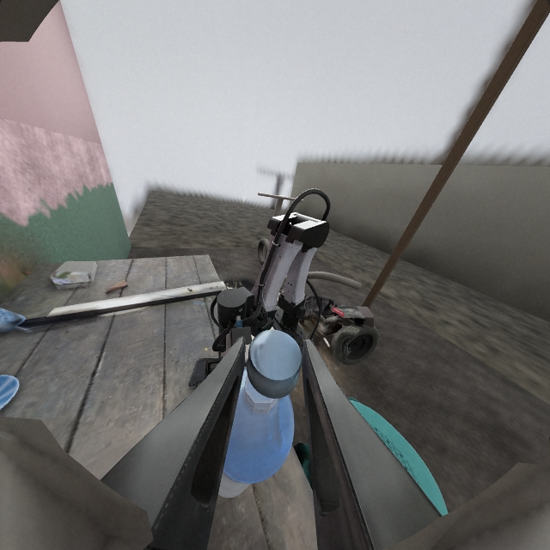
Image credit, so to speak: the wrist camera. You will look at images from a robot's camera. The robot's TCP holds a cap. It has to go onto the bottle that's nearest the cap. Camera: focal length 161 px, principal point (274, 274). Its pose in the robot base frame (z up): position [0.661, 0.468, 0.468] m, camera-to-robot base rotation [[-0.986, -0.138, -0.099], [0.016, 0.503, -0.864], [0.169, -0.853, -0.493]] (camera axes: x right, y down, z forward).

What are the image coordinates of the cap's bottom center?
(273, 367)

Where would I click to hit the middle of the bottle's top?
(263, 382)

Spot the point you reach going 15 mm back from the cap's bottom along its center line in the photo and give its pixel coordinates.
(276, 356)

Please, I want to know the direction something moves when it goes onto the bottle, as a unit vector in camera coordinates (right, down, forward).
[-0.17, 0.85, 0.49]

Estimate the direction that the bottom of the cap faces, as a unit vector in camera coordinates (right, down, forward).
[-0.15, 0.79, 0.60]

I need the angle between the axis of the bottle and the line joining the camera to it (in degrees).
27

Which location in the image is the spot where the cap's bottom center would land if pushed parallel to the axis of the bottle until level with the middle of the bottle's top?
(266, 390)

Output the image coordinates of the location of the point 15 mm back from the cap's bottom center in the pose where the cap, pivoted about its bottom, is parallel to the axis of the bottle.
(277, 353)

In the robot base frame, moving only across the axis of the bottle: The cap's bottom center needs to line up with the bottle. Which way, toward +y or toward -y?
-y

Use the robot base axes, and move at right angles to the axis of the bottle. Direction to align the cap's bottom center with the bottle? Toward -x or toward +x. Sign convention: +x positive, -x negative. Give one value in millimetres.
+2.5

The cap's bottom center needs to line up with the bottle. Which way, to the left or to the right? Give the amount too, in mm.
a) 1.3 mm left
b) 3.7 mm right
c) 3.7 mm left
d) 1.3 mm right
c

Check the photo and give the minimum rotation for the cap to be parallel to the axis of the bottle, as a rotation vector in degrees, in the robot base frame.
[7, -1, 0]

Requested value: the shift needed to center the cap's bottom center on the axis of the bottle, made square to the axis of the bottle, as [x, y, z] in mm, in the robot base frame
[2.5, -5.2, 0.0]

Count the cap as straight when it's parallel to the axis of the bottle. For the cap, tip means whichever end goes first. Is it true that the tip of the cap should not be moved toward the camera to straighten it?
No

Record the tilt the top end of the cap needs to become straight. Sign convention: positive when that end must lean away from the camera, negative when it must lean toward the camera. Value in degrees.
7°

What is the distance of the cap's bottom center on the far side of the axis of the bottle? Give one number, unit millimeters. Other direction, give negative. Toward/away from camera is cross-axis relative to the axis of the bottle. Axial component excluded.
-4.5

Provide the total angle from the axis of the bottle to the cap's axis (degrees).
7
